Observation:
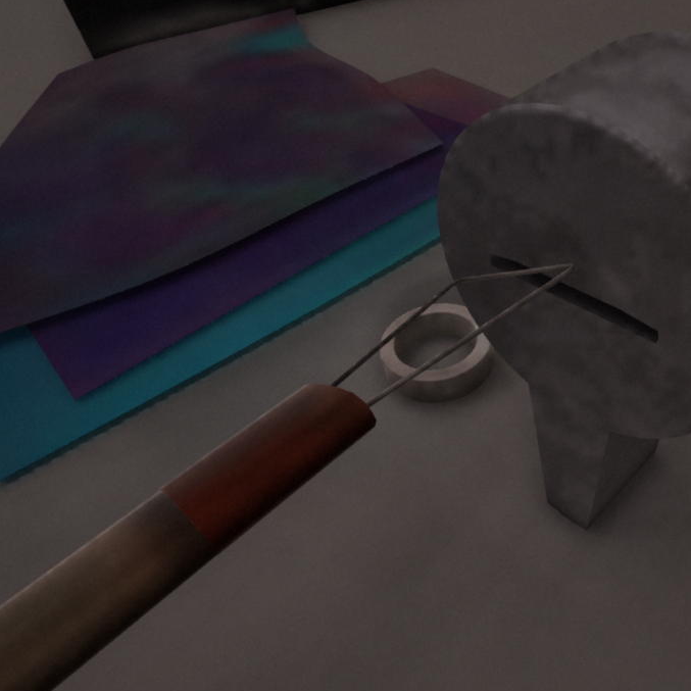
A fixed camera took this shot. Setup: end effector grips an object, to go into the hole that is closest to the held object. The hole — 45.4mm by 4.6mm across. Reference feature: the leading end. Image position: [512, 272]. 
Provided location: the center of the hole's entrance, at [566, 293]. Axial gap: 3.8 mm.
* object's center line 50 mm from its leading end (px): [338, 407]
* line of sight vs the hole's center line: 52°
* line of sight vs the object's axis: 54°
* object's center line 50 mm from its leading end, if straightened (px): [336, 406]
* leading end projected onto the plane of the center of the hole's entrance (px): [523, 264]
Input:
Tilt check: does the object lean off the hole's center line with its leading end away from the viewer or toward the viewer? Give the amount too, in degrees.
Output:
away, 1°
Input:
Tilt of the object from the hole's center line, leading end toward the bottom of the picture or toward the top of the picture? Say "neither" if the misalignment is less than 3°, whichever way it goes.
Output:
neither
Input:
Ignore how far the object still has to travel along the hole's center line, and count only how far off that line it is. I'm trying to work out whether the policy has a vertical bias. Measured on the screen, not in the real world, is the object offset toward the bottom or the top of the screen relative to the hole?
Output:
Top
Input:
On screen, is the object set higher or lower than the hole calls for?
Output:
higher
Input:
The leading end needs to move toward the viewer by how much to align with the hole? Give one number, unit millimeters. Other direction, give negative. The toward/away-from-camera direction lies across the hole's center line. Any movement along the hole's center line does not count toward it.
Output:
5.8
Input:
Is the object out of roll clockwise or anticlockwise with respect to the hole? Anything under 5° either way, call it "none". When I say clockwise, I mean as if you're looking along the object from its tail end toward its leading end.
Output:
anticlockwise
